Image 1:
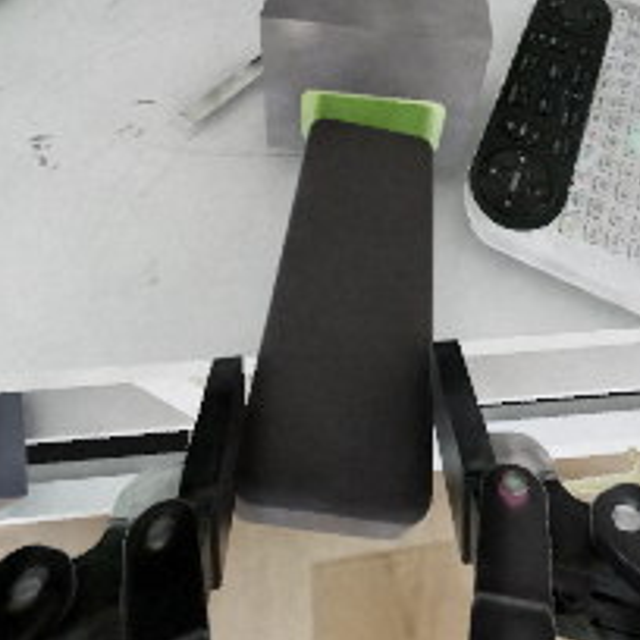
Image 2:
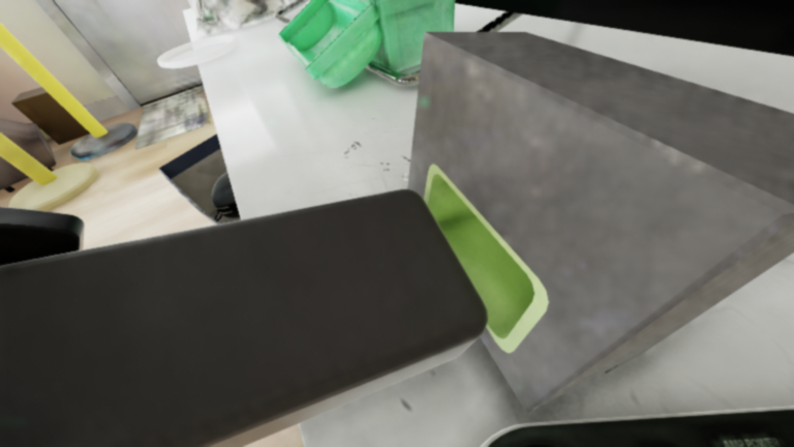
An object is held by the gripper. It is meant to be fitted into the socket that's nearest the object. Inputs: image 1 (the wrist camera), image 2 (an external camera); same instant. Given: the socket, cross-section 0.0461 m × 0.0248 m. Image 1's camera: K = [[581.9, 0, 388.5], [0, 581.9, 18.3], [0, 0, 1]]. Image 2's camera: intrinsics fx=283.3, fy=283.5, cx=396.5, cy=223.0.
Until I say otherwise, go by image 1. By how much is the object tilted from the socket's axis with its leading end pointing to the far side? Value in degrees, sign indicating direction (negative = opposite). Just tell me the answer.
-0.4
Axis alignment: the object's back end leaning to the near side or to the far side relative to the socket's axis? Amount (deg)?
far side, 0.4 deg
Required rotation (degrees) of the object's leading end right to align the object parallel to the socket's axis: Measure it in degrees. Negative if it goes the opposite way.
-0.1
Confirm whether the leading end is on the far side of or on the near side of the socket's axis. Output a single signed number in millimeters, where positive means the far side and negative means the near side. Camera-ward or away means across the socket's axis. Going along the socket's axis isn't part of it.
4.6
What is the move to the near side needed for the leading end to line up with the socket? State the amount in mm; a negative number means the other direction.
4.6
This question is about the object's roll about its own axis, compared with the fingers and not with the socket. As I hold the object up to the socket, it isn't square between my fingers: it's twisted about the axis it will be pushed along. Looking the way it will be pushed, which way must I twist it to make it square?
Counterclockwise
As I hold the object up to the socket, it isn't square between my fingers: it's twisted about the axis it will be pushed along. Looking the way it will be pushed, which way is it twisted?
Clockwise
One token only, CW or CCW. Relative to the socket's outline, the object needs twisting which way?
CCW
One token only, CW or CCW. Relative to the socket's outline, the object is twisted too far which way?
CW
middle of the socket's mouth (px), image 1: [371, 122]
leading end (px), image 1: [368, 142]
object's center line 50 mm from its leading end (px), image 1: [354, 271]
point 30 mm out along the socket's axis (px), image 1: [364, 190]
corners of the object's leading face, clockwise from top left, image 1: [319, 112], [430, 134], [414, 171], [310, 150]
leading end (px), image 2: [443, 263]
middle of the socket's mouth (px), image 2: [464, 249]
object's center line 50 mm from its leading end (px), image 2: [255, 319]
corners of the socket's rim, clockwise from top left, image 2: [434, 168], [540, 290], [501, 344], [423, 226]
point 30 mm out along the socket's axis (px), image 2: [362, 277]
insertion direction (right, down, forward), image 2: [0.93, -0.21, 0.31]
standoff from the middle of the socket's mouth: 5.9 mm
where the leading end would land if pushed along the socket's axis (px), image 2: [460, 258]
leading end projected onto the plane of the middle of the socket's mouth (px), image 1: [370, 131]
